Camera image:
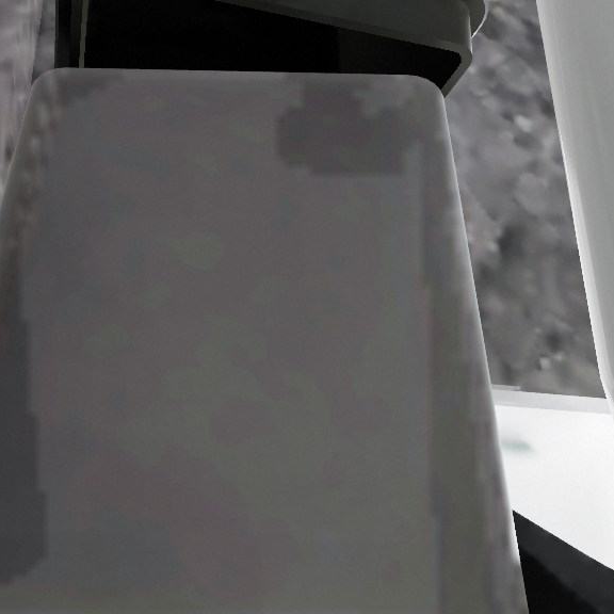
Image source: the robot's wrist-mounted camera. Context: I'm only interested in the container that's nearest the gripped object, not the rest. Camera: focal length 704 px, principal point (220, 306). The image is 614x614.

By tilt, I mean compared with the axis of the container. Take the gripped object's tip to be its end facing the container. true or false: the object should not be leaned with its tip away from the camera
true

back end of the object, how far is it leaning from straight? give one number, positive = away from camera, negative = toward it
-7°

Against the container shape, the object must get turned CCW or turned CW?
CW

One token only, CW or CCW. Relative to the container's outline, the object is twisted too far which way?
CCW

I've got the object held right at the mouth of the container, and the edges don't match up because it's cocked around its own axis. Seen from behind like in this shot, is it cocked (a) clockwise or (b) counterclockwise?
b

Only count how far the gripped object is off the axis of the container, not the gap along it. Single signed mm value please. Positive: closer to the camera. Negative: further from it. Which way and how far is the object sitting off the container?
-14.9

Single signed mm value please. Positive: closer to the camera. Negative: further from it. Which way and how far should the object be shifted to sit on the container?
14.9
